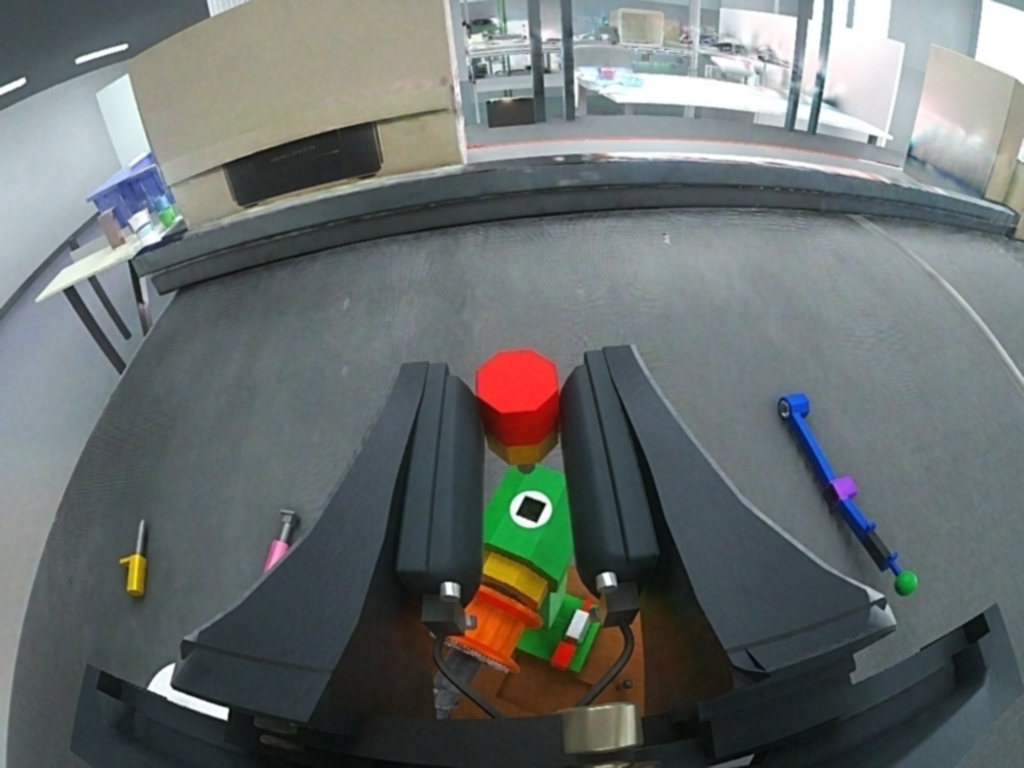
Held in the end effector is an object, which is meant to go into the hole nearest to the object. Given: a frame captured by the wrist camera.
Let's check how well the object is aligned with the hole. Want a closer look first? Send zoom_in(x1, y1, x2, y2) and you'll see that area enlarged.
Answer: zoom_in(450, 380, 630, 560)
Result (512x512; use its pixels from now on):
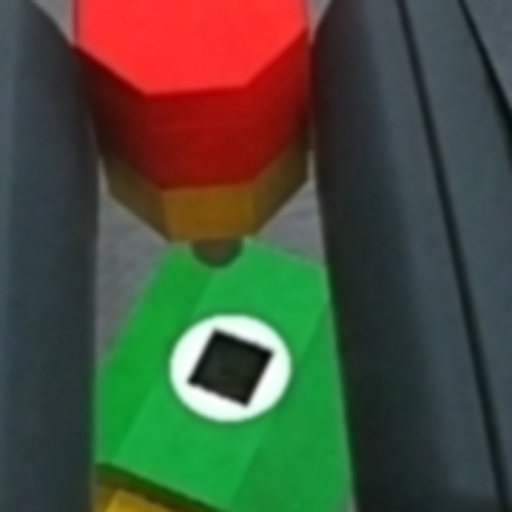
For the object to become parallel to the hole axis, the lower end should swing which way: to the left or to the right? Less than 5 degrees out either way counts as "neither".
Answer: neither
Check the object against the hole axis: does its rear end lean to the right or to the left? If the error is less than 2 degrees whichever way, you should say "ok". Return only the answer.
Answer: ok
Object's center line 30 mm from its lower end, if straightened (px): (199, 37)
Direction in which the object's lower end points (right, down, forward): [0.08, 0.63, 0.77]
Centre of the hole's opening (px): (230, 366)
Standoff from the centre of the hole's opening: 24.9 mm
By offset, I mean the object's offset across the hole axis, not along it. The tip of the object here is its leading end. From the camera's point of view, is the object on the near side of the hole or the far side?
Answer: The near side.
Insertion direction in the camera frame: [0.07, 0.68, 0.73]
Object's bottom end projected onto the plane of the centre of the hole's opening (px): (228, 373)
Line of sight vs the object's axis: 28.4 degrees
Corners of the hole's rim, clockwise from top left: (216, 331), (270, 352), (245, 402), (189, 380)
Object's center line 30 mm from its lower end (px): (196, 58)
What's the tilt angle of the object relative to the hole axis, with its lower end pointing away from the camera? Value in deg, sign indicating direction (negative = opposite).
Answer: 3.8
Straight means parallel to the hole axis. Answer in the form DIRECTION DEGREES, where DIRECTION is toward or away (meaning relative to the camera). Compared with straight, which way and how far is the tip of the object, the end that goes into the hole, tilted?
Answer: away 3.8
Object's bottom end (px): (218, 253)
